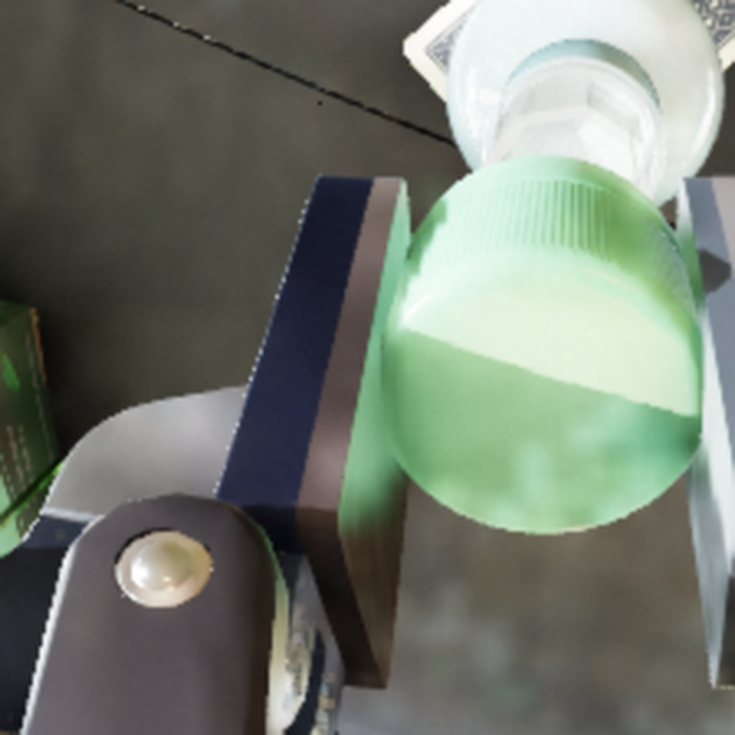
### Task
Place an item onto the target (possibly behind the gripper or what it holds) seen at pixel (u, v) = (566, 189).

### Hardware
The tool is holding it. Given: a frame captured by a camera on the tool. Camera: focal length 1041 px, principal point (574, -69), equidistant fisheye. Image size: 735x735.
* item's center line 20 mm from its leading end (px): (543, 391)
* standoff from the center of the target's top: 27.5 mm
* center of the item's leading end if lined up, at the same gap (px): (551, 265)
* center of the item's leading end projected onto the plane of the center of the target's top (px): (561, 201)
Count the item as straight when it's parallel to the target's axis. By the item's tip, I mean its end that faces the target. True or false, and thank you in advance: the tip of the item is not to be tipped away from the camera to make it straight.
False
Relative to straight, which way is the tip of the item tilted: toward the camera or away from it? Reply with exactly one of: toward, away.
toward
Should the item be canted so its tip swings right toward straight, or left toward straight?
Right
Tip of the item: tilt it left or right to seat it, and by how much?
Right by 4°
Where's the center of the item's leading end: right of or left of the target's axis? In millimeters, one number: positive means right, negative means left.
-0.3
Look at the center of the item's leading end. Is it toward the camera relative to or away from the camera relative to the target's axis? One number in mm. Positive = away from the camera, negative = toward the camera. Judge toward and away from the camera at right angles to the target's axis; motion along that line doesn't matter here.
1.6
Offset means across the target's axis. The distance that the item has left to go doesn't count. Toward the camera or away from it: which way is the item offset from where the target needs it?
Away
